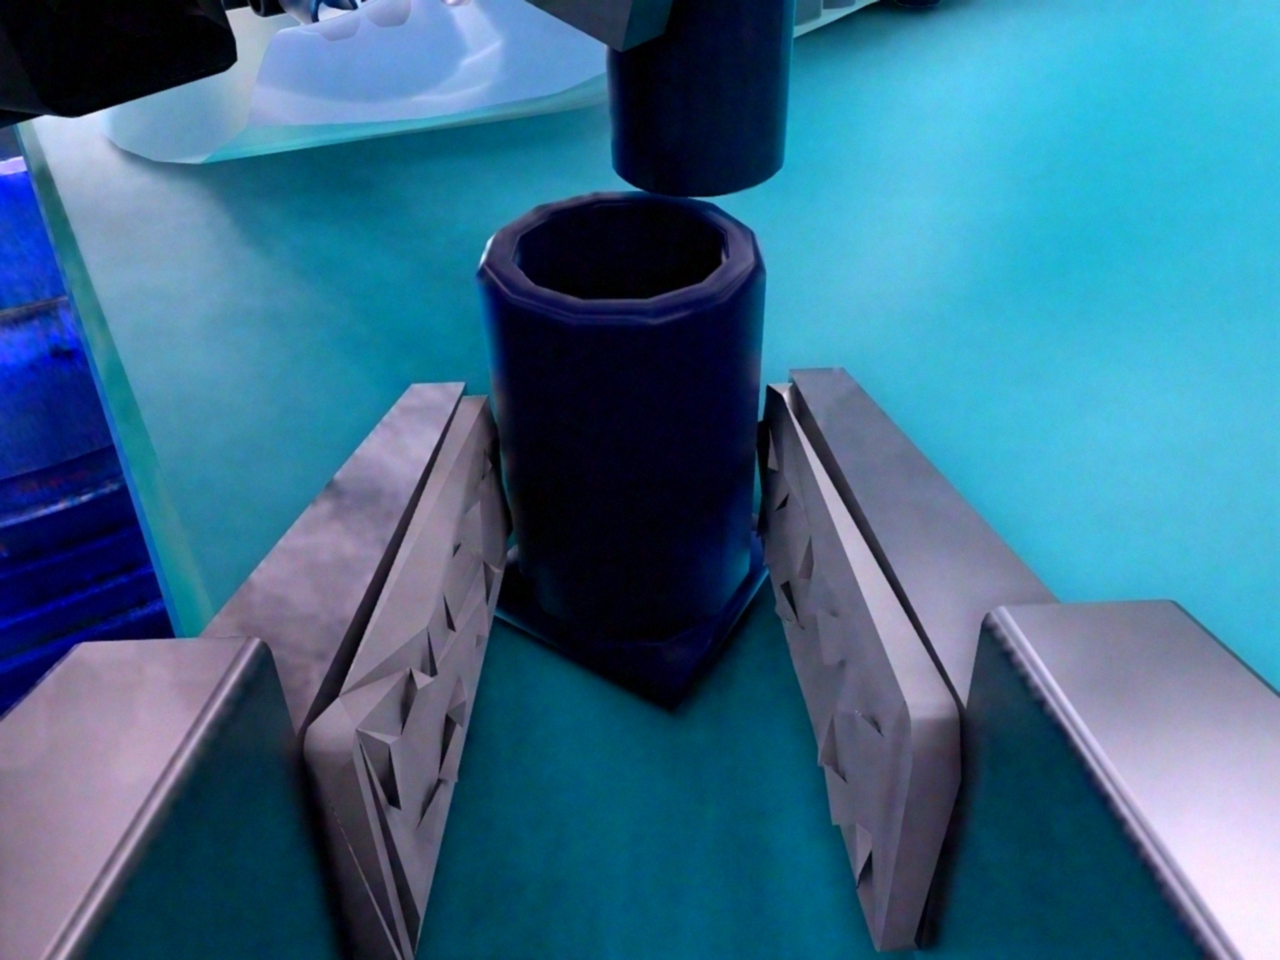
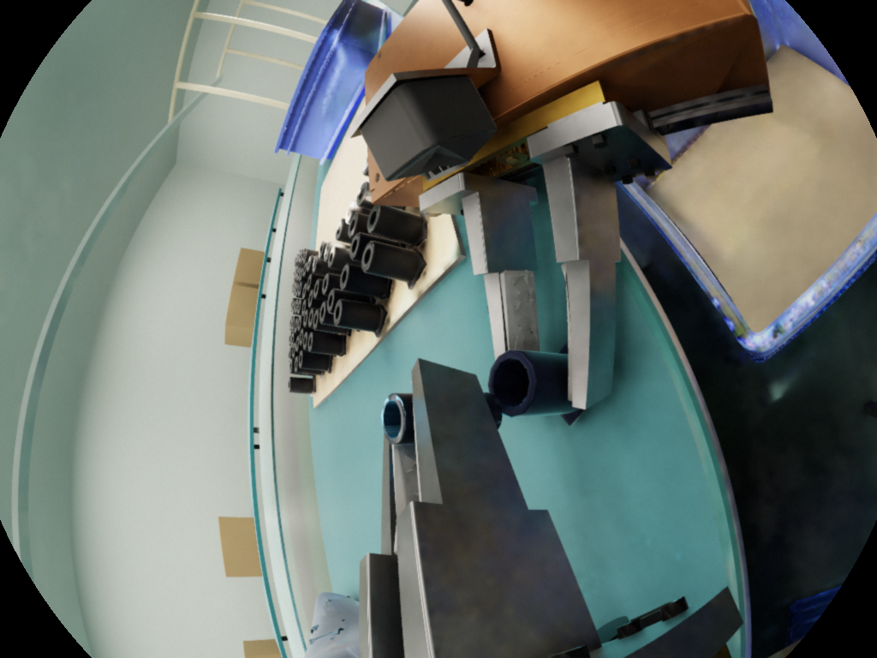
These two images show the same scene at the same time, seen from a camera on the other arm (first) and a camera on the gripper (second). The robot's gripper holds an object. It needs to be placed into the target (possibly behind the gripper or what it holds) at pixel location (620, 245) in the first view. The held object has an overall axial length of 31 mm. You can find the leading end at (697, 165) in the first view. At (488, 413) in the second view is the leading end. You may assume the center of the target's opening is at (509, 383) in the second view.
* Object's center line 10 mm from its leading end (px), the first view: (698, 14)
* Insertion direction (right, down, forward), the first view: [0.03, 0.74, 0.67]
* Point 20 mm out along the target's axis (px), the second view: (451, 381)
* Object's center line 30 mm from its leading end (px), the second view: (395, 419)
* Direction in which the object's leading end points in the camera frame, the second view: [0.82, 0.11, 0.56]
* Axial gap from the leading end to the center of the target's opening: 1 mm
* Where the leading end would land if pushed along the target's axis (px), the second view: (490, 413)
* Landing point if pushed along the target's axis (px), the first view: (697, 180)
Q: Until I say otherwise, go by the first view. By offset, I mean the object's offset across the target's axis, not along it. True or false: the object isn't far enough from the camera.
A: False
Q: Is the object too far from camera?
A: Yes
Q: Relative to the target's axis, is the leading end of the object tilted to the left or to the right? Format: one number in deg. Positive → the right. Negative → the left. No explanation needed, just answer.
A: +1
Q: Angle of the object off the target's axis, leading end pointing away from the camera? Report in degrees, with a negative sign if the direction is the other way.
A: -1
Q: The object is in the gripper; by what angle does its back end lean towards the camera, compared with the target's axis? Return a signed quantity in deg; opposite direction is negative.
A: -1
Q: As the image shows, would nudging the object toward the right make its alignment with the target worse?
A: Yes
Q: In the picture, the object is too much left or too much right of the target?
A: Too much right
